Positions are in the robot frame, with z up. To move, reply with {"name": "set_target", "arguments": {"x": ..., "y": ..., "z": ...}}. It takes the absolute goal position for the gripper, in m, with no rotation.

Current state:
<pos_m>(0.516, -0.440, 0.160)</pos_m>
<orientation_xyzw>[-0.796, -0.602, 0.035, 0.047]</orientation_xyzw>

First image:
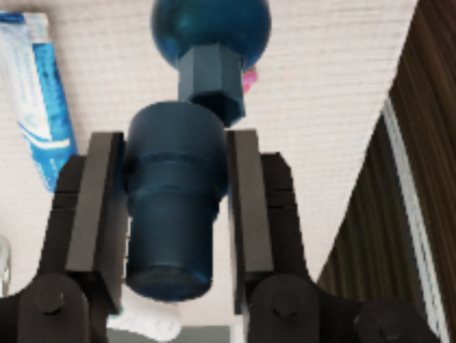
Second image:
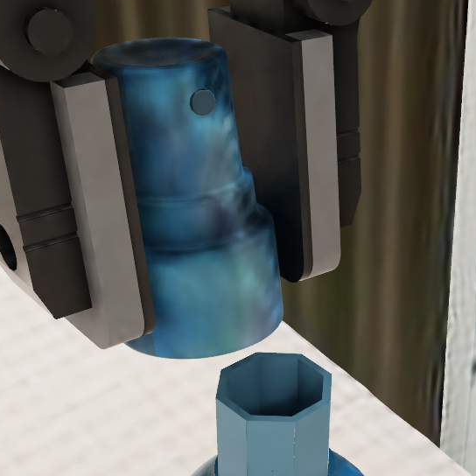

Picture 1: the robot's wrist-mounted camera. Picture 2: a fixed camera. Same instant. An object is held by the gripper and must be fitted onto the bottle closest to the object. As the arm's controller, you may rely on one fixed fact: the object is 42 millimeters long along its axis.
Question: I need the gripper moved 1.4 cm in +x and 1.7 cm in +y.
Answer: {"name": "set_target", "arguments": {"x": 0.530, "y": -0.423, "z": 0.160}}
